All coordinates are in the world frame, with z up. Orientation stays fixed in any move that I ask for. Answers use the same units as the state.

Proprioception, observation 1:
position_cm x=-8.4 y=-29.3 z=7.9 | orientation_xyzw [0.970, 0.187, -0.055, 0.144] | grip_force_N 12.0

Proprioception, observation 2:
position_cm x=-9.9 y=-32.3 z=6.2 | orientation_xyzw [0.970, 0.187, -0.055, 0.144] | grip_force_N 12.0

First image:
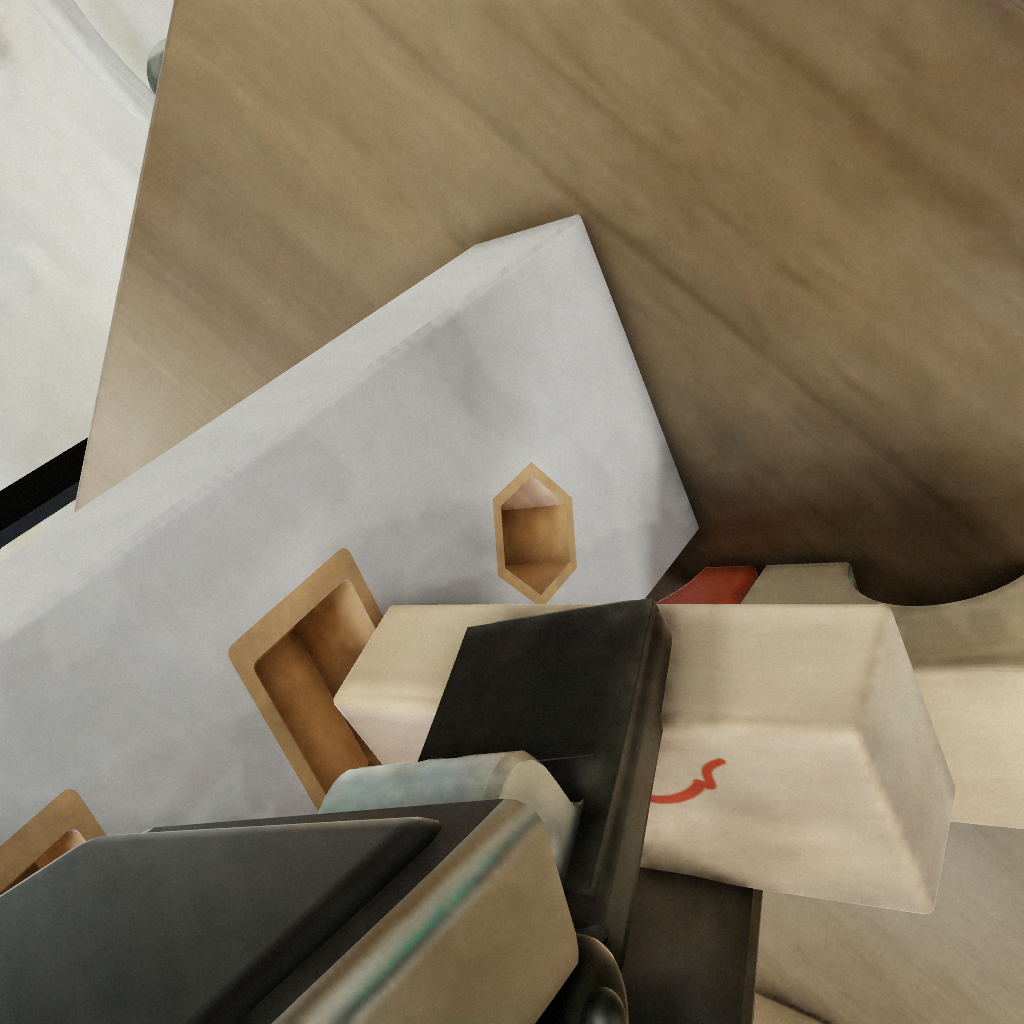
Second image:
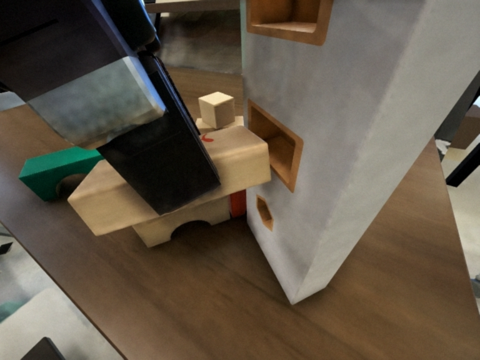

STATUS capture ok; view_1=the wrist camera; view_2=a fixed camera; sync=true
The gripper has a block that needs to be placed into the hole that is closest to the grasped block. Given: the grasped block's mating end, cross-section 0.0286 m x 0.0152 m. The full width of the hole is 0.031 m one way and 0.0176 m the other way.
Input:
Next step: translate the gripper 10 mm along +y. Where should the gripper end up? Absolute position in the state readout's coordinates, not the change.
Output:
x=-9.9 y=-31.3 z=6.2

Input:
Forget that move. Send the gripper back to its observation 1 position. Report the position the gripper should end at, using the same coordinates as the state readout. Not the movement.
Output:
x=-8.4 y=-29.3 z=7.9
